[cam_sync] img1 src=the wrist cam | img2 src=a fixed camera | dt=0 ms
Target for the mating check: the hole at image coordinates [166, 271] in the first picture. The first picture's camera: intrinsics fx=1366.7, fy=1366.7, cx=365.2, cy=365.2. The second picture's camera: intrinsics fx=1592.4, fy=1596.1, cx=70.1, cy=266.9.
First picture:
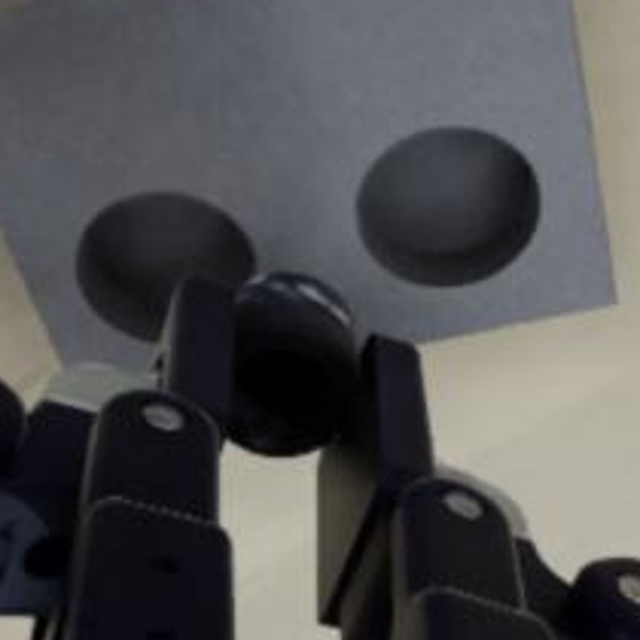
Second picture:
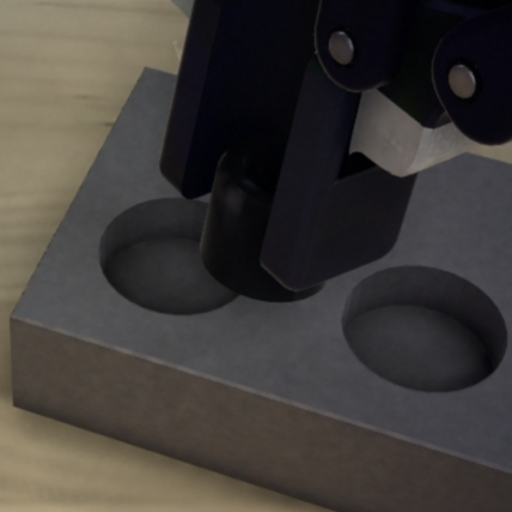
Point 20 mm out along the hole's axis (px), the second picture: [184, 169]
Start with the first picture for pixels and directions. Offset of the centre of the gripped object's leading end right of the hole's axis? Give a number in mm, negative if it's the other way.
17
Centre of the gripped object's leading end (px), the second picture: [265, 257]
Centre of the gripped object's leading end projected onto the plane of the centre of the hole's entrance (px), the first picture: [285, 287]
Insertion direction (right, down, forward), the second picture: [0.00, 0.66, 0.75]
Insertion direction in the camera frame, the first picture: [-0.02, -0.59, 0.81]
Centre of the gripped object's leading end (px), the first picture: [283, 339]
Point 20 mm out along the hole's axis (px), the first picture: [152, 351]
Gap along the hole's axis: 13 mm
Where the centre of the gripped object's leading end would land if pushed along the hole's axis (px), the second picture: [257, 312]
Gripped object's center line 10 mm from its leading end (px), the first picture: [281, 372]
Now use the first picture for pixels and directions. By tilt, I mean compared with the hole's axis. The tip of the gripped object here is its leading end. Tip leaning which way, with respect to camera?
Away from the camera.
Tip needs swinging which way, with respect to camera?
Toward the camera.
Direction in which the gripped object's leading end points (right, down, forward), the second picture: [-0.11, 0.74, 0.66]
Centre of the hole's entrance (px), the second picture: [177, 254]
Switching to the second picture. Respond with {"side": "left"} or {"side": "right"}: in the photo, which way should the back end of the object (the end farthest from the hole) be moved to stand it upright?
{"side": "left"}
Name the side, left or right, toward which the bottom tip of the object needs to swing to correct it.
right
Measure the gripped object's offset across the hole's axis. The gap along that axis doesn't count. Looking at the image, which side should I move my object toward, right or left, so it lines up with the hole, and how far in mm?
Left, 14 mm
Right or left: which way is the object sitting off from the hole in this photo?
right
